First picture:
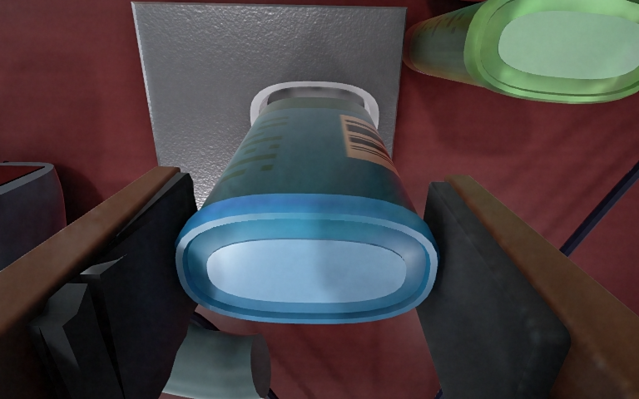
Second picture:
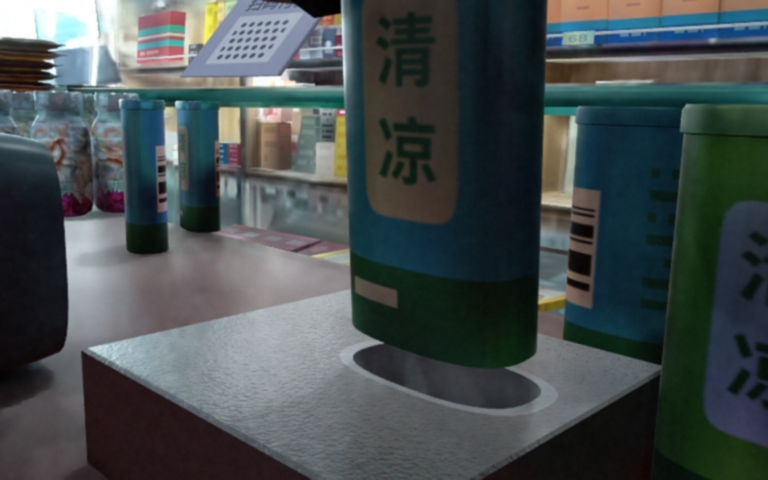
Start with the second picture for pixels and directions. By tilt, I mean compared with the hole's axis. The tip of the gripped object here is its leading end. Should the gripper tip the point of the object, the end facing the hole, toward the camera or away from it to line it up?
Toward the camera

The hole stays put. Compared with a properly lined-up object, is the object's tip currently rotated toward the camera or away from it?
The tip is rotated 4° away from the camera.

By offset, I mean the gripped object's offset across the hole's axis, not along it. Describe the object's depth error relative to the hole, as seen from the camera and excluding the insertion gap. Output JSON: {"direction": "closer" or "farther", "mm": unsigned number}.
{"direction": "closer", "mm": 1.6}

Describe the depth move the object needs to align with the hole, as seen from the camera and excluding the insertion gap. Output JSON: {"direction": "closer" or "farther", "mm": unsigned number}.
{"direction": "farther", "mm": 1.6}

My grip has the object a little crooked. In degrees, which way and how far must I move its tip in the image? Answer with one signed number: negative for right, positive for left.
2°

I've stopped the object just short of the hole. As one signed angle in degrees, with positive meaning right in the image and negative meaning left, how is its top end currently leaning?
-2°

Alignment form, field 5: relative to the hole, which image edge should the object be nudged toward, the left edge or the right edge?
Right edge
